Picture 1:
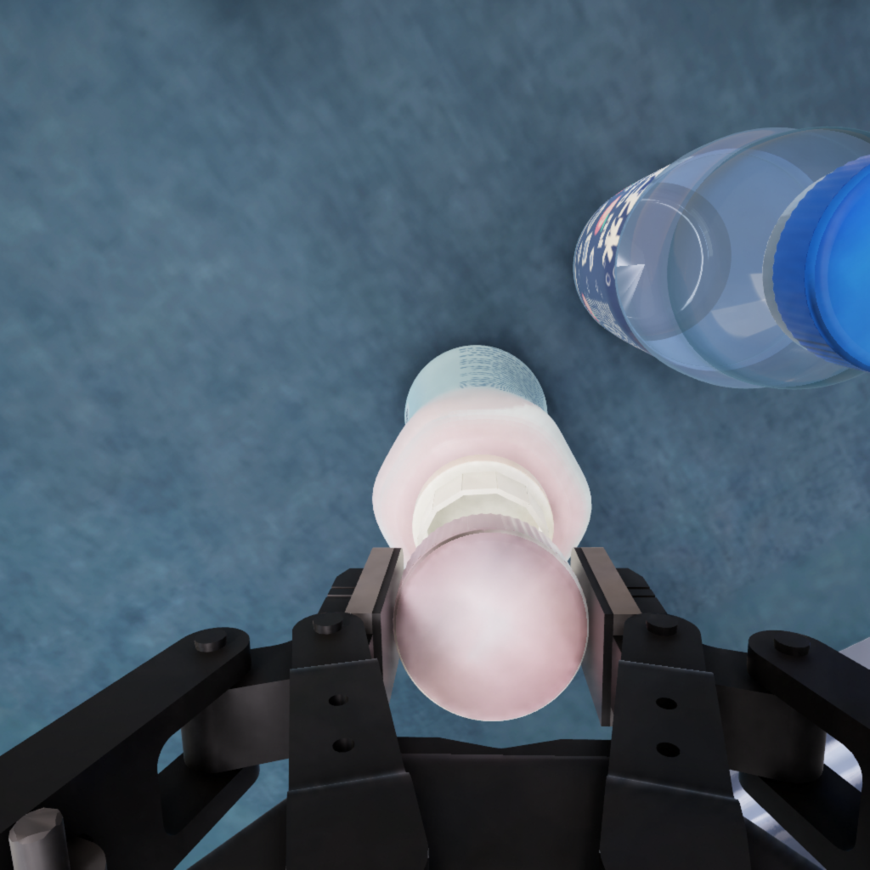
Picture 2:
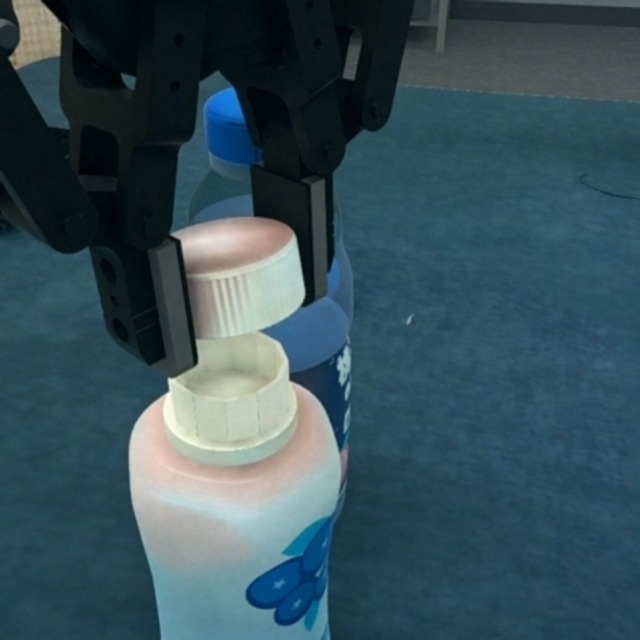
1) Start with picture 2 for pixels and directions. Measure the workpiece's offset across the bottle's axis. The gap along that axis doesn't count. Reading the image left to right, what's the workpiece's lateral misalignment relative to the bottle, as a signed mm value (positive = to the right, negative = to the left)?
+2 mm
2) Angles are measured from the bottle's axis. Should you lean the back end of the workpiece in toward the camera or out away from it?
toward
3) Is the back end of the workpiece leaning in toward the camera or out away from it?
away
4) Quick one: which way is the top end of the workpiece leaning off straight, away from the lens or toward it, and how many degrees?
Away from the lens, 10°
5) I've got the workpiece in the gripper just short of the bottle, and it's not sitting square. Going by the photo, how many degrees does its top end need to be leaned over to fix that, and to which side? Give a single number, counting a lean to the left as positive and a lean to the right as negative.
-6°
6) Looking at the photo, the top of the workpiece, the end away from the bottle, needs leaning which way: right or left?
right
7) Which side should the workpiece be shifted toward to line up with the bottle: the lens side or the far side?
the far side
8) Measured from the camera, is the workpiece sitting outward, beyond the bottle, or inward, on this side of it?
Inward
